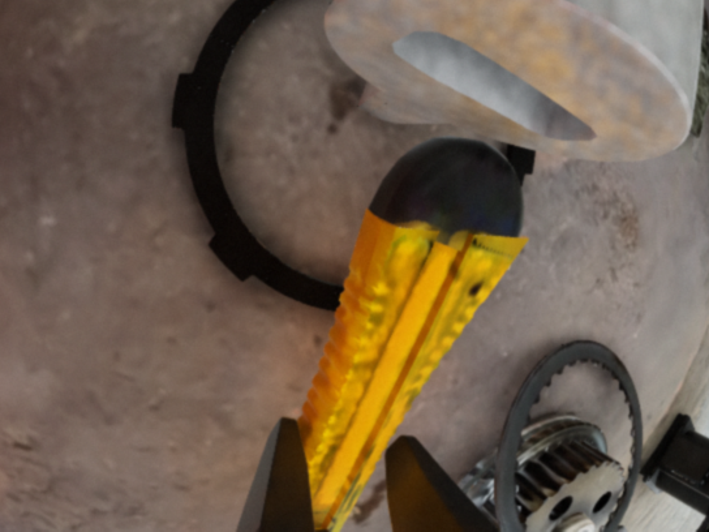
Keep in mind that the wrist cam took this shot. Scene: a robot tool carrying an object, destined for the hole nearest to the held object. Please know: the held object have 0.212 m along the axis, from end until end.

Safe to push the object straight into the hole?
Not yet. Tilt the object's tail end 6° right, pivoting on its leading end. Move the object 0.0245 m to the near side. Then guide it straight in.
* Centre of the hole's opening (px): (501, 94)
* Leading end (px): (486, 146)
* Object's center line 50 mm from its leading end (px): (401, 337)
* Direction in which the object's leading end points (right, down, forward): [0.41, -0.91, -0.02]
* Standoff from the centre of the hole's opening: 0.0045 m
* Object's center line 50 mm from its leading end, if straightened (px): (419, 346)
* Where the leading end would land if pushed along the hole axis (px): (492, 129)
